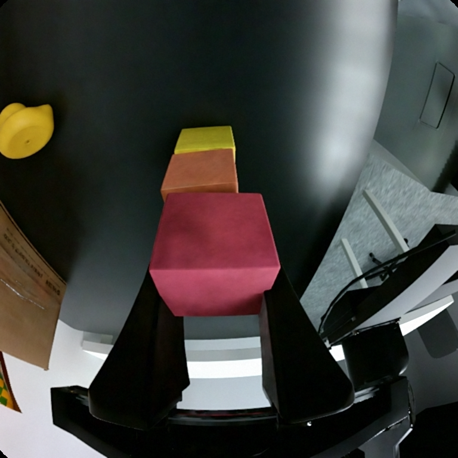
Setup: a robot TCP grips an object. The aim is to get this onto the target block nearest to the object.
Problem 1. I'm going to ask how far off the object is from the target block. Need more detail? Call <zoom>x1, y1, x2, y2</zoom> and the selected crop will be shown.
<zoom>110, 110, 320, 320</zoom>
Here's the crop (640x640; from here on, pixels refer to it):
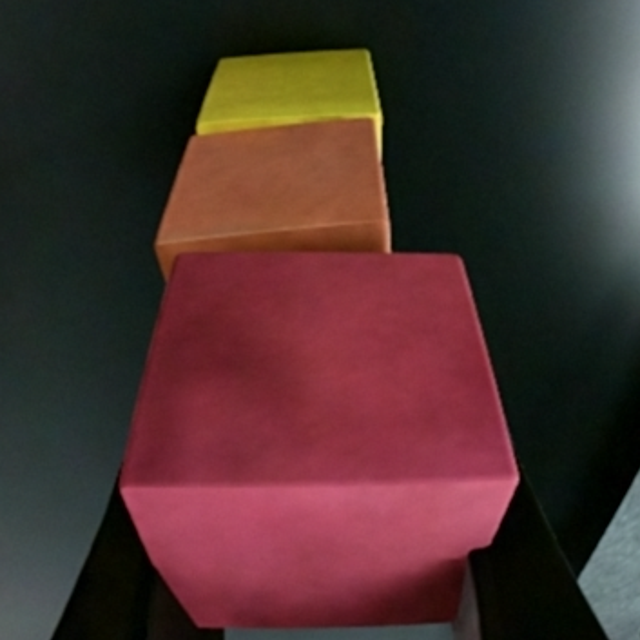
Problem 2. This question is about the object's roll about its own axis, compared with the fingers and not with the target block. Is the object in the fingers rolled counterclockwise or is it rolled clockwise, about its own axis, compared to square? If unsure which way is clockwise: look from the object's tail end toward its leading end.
Clockwise
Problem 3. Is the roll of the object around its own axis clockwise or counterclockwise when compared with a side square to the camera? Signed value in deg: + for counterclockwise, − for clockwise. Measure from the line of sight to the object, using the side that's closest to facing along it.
0
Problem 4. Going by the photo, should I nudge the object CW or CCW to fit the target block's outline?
Nudge it 7° CCW.
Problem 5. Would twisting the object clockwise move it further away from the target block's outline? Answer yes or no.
Yes
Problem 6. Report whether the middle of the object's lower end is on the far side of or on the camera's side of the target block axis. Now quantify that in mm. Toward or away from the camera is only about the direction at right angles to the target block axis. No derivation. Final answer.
5.5 mm to the camera's side
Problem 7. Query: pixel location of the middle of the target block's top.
(284, 321)
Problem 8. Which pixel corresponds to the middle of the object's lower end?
(316, 347)
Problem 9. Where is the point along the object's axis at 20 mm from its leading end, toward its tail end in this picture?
(316, 463)
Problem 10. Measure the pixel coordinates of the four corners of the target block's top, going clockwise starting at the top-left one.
(149, 244), (390, 219), (397, 385), (204, 401)
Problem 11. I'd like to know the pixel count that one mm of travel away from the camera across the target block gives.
4.6
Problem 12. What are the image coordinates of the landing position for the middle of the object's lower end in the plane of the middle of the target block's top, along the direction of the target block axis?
(316, 296)
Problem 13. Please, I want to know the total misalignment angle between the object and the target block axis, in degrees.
1
